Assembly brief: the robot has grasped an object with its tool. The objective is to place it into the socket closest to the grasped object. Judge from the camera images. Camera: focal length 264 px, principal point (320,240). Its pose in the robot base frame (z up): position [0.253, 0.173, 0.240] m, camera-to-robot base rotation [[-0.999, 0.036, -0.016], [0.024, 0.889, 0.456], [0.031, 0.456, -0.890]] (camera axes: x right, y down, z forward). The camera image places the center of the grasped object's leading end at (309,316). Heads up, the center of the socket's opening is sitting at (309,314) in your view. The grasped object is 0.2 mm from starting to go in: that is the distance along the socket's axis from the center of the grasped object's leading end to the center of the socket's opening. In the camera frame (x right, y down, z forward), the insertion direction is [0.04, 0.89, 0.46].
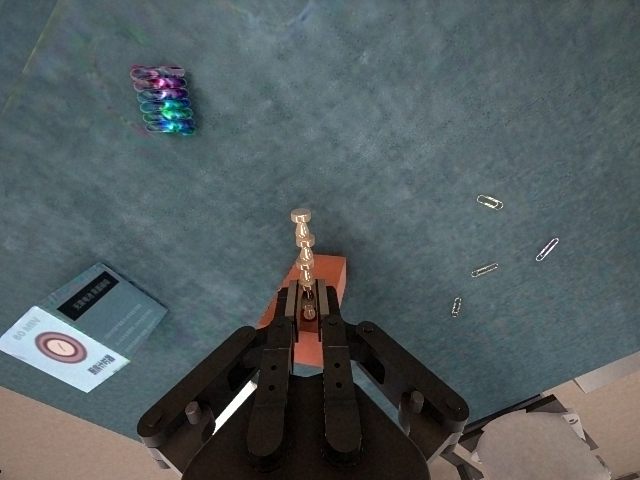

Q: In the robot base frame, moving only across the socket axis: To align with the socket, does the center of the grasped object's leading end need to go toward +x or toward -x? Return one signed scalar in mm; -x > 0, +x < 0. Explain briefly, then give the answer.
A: Move to the right ≈ 0.3 mm, along [-1.00, -0.01, -0.05]
Move further from the camera ≈ 2.8 mm, along [0.05, 0.00, -1.00]
x: 0.3 × -1.0 + 2.8 × 0.05 = -0.2 mm
So: 0.2
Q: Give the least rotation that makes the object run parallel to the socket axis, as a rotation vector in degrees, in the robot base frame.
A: [2, 0, 0]
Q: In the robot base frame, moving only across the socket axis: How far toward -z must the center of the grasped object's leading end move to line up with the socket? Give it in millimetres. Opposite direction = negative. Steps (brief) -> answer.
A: Move to the right ≈ 0.3 mm, along [-1.00, -0.01, -0.05]
Move further from the camera ≈ 2.8 mm, along [0.05, 0.00, -1.00]
z: 0.3 × -0.05 + 2.8 × -1.0 = -2.8 mm
So: 2.8
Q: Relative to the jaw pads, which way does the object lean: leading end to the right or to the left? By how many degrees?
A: 1° right
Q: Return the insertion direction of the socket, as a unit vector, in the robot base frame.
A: [-0.01, 1.00, 0.00]
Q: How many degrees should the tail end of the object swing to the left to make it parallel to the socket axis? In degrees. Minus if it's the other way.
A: 0
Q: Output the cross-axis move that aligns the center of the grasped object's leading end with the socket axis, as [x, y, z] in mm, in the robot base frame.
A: [-0.1, 0.0, -2.8]
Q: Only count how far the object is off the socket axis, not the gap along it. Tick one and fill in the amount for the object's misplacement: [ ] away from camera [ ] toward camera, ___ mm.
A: Toward camera, 2.8 mm
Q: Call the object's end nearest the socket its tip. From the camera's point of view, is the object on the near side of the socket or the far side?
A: The near side.
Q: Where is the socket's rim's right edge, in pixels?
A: (320,313)
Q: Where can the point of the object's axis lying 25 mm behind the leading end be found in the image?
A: (307,289)
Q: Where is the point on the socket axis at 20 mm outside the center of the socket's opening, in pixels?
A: (308,292)
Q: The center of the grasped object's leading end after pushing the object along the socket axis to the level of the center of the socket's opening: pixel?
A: (309,316)
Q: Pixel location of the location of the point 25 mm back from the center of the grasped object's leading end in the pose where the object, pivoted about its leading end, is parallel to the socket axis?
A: (307,289)
